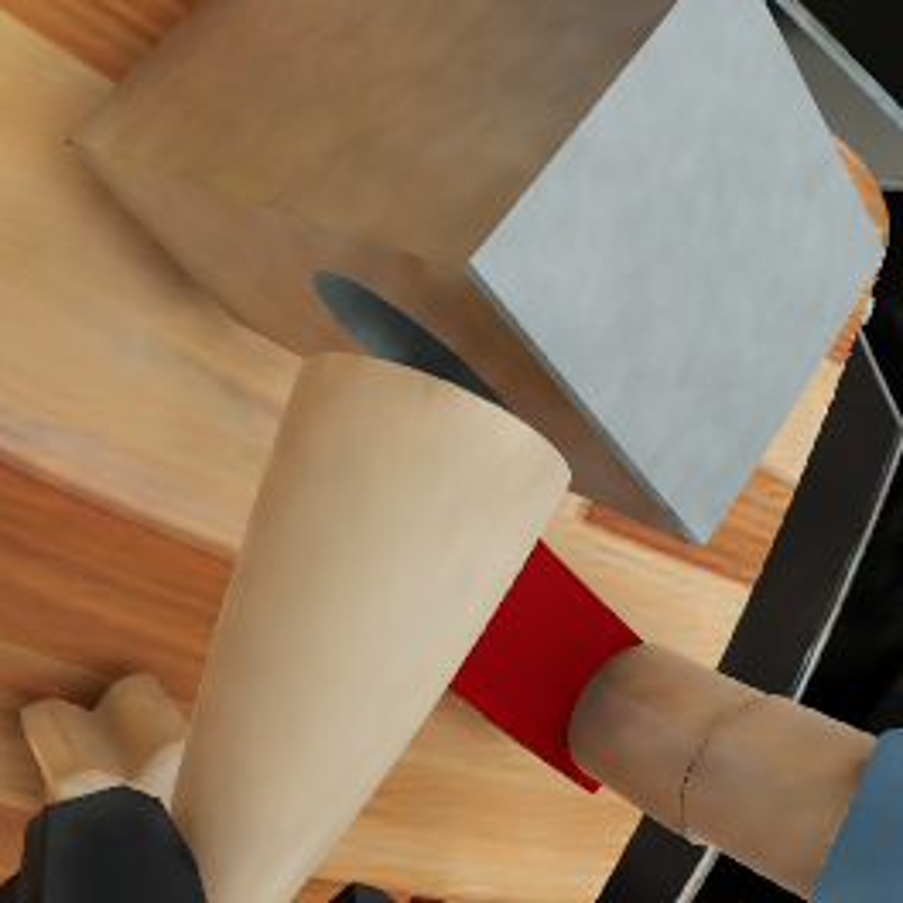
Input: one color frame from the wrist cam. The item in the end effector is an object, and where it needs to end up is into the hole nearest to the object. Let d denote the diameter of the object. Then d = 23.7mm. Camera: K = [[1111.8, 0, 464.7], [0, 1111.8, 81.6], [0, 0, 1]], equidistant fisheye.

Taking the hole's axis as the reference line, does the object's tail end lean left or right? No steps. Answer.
Right
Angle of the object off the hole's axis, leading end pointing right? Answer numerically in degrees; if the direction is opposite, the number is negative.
-14
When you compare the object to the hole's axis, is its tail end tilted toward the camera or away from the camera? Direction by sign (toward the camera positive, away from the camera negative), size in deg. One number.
9
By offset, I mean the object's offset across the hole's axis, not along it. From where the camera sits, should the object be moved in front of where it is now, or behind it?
behind
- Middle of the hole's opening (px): (415, 361)
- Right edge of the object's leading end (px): (562, 489)
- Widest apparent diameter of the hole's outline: 268 px
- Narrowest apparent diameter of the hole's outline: 55 px
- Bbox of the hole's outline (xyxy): [312, 271, 523, 444]
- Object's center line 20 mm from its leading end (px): (330, 652)
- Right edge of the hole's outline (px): (520, 443)
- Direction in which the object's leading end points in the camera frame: [0.37, -0.73, 0.57]
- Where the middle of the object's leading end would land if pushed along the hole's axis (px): (495, 349)
